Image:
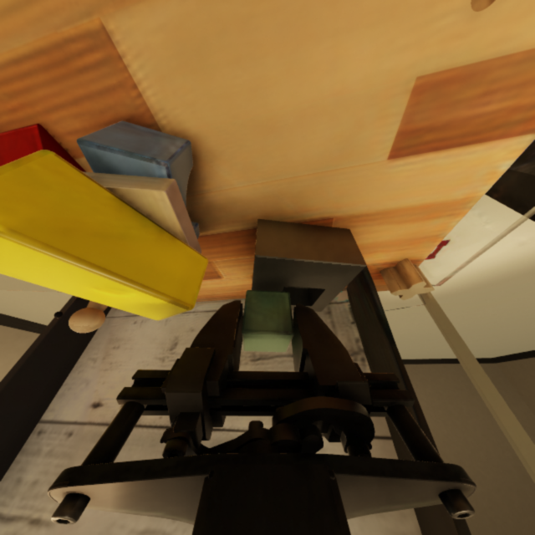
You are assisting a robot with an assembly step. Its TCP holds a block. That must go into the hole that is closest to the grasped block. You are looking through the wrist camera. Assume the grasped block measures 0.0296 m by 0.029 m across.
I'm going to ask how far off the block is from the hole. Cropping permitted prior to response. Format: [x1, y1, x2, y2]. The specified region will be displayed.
[140, 200, 340, 400]
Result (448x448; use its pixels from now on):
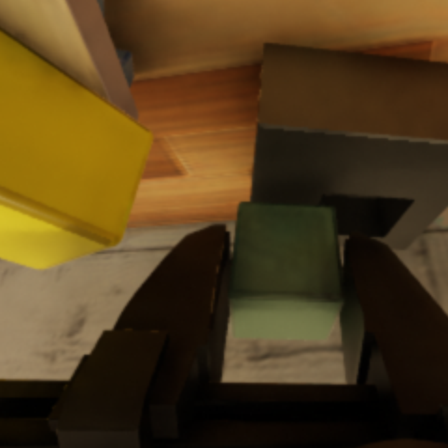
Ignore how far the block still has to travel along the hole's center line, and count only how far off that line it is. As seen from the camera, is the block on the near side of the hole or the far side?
near
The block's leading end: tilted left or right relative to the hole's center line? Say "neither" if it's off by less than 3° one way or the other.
neither
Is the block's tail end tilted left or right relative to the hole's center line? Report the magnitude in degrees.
Right, 1.4°
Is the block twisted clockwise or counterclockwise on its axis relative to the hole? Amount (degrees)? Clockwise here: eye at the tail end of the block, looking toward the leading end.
Counterclockwise, 3.0°
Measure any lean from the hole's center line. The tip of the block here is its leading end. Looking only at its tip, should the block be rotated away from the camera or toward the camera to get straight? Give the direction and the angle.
Toward the camera, 8.5°
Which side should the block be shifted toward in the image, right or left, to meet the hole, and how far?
Right, 25.4 mm
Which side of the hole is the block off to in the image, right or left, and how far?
Left, 25.4 mm
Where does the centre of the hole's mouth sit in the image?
(357, 217)
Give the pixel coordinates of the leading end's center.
(283, 228)
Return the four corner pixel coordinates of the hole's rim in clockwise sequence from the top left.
(323, 192), (415, 199), (384, 238), (307, 233)
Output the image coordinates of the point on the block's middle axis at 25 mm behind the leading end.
(283, 304)
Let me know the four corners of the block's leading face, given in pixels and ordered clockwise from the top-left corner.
(238, 199), (335, 203), (322, 253), (239, 250)
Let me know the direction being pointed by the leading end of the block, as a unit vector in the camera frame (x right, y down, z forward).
[0.00, -0.69, 0.72]
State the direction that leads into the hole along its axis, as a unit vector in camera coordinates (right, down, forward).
[0.01, -0.79, 0.61]
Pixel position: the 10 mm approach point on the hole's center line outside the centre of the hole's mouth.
(360, 243)
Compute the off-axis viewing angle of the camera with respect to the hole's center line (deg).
63.1°
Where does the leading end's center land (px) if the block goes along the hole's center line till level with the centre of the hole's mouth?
(284, 206)
